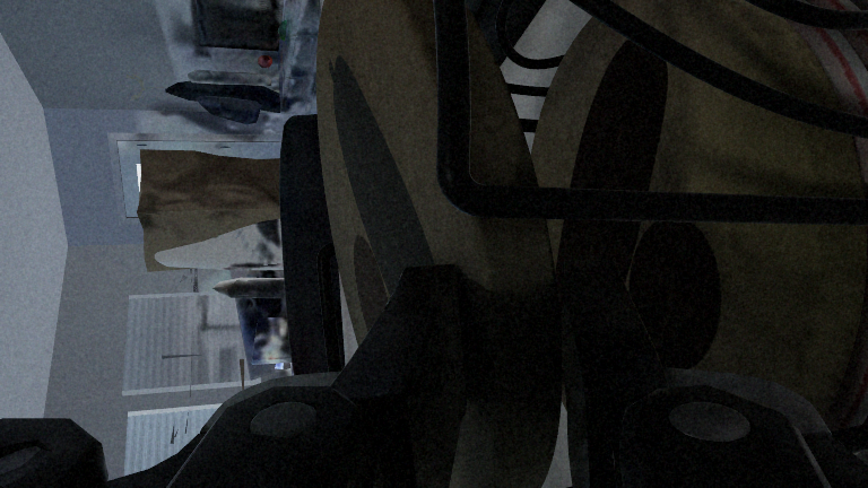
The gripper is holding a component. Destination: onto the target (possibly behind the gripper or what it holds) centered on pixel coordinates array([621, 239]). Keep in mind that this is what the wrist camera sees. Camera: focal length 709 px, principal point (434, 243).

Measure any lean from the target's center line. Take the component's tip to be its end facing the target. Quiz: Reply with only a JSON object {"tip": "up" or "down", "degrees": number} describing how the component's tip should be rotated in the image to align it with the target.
{"tip": "down", "degrees": 9}
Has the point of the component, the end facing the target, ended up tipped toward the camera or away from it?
Away from it
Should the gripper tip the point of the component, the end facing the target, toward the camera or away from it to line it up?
Toward the camera
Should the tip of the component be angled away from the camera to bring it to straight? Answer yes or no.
no
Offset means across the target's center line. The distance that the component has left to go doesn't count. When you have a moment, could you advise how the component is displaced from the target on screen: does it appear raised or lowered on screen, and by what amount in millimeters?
Raised, 0.9 mm
